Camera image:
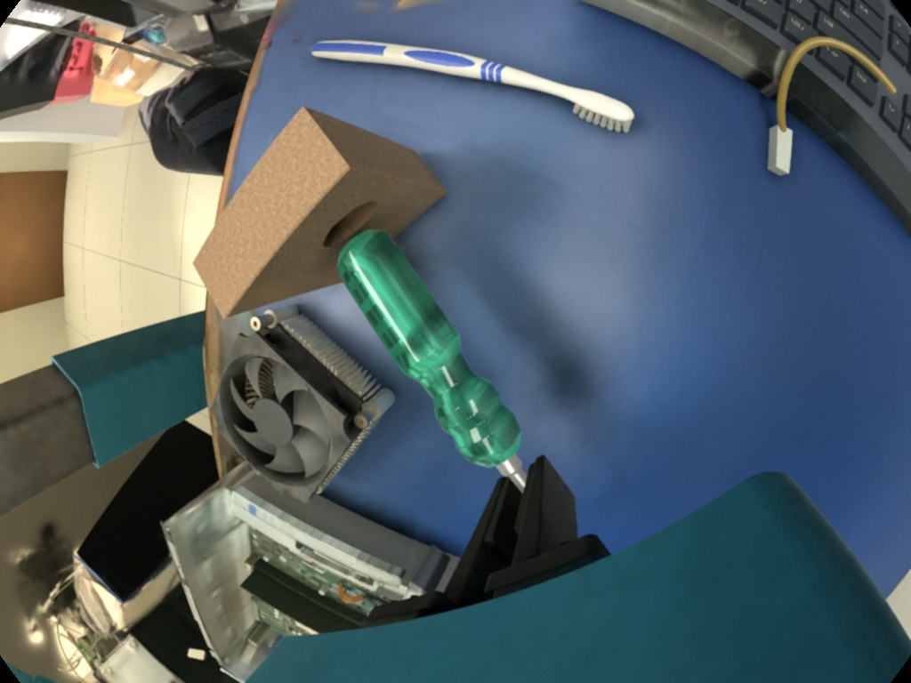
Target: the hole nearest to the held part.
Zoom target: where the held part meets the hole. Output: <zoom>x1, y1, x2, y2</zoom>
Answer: <zoom>250, 160, 580, 490</zoom>
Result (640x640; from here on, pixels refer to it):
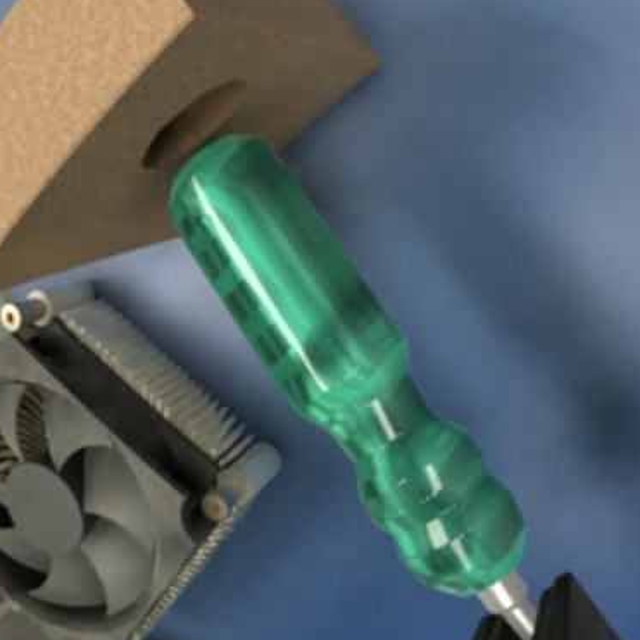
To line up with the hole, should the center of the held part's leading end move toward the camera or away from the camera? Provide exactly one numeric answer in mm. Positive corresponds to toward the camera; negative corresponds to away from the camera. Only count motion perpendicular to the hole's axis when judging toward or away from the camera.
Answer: 9.1
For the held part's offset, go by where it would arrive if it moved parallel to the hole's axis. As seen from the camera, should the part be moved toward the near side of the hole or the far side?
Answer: near
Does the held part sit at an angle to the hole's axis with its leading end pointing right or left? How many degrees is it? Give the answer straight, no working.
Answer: right, 1°
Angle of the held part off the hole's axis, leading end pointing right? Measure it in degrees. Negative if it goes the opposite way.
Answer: 1
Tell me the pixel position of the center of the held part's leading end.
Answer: (205, 163)
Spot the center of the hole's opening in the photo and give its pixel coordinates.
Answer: (194, 124)
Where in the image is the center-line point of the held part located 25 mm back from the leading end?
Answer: (276, 263)
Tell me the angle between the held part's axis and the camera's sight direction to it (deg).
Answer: 69°
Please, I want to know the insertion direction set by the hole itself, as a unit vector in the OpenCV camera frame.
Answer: [-0.59, -0.80, -0.07]
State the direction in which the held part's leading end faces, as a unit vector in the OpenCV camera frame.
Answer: [-0.58, -0.81, 0.01]
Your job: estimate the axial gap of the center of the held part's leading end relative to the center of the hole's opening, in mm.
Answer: 4.7 mm
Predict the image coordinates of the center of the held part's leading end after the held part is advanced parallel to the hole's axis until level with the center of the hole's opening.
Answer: (192, 145)
